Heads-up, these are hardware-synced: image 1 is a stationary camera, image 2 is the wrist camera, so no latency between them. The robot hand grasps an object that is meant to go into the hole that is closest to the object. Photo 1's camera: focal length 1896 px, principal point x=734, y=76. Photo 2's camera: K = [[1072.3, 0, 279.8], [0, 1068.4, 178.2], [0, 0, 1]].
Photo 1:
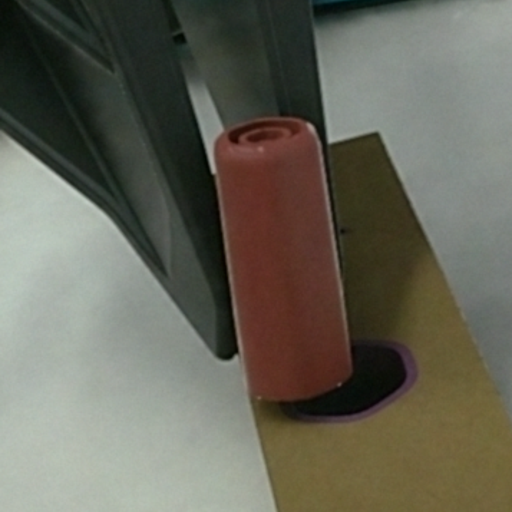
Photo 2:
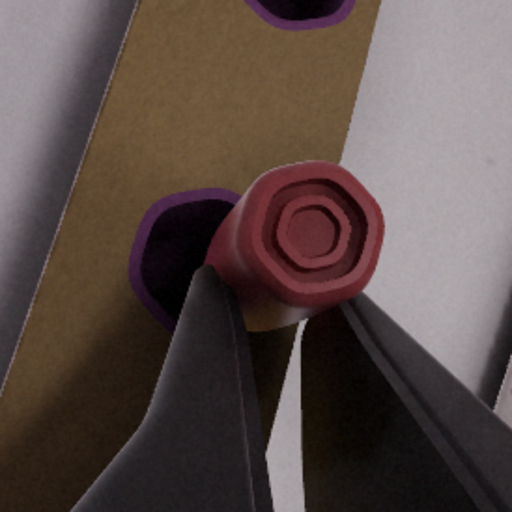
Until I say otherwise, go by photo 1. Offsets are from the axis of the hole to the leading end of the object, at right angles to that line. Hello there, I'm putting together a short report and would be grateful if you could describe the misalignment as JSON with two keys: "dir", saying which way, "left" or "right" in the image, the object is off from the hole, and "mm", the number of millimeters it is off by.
{"dir": "left", "mm": 5.3}
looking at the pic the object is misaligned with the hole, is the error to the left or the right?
to the left
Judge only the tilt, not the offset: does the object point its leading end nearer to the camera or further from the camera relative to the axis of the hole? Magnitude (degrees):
7.6 deg nearer
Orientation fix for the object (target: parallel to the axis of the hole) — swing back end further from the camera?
no
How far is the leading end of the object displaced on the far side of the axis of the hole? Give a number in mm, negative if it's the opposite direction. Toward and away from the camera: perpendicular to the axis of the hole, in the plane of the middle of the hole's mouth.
-0.4
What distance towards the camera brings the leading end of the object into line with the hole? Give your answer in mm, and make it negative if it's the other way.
-0.4
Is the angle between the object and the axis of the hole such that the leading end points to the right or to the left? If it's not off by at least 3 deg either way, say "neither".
left
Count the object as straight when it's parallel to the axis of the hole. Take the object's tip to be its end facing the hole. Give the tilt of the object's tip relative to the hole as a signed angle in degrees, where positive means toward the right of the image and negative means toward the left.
-5.5°
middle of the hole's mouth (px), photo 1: x=347, y=380
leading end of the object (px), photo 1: x=298, y=378
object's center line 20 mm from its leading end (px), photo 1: x=276, y=219
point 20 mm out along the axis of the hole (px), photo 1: x=312, y=237
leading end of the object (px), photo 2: x=261, y=272
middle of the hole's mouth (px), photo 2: x=208, y=263
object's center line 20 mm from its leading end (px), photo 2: x=292, y=247
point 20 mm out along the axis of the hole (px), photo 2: x=257, y=217
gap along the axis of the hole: 2.4 mm
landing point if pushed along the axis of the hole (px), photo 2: x=255, y=276
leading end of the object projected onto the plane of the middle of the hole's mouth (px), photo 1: x=303, y=394
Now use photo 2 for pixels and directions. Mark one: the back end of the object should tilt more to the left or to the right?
right
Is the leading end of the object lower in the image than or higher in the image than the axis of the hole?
lower
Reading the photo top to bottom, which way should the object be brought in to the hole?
Toward the top
